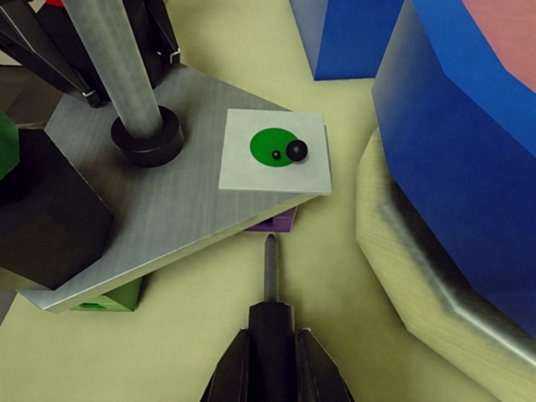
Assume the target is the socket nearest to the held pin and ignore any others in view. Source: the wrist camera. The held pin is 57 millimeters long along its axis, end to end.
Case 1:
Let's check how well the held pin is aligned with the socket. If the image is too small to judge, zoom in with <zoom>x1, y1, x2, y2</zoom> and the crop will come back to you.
<zoom>210, 210, 330, 330</zoom>
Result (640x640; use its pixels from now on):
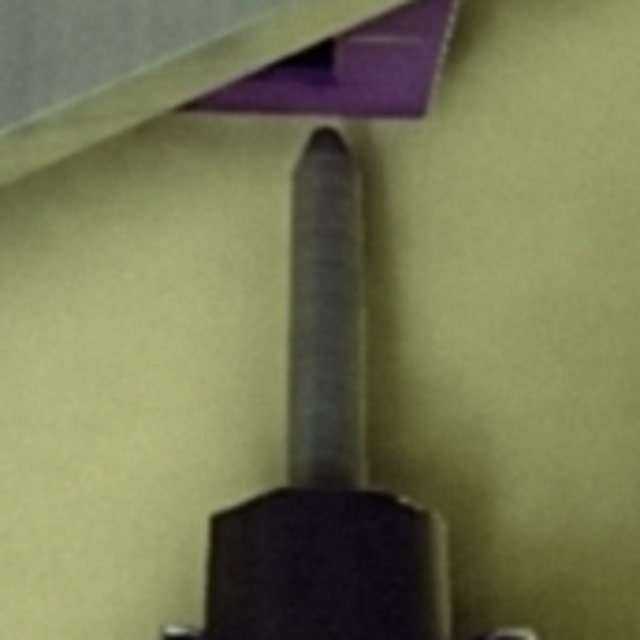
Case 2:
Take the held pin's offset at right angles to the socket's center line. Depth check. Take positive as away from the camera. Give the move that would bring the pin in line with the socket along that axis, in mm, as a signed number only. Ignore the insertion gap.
-1.8
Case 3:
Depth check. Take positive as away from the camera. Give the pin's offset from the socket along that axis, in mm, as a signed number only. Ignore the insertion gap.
+1.8
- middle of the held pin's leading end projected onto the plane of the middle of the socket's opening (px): [326, 68]
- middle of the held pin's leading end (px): [325, 130]
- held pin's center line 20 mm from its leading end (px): [325, 387]
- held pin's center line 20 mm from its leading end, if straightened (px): [321, 406]
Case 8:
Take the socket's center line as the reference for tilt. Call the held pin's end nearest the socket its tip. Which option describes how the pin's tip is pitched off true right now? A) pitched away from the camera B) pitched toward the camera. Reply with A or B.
A
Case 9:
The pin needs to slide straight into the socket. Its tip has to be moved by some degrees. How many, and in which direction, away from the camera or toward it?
10 degrees, toward the camera.
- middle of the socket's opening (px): [293, 56]
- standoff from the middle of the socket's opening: 5.1 mm
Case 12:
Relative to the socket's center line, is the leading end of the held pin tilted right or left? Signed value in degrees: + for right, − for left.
0
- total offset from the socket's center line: 3.1 mm
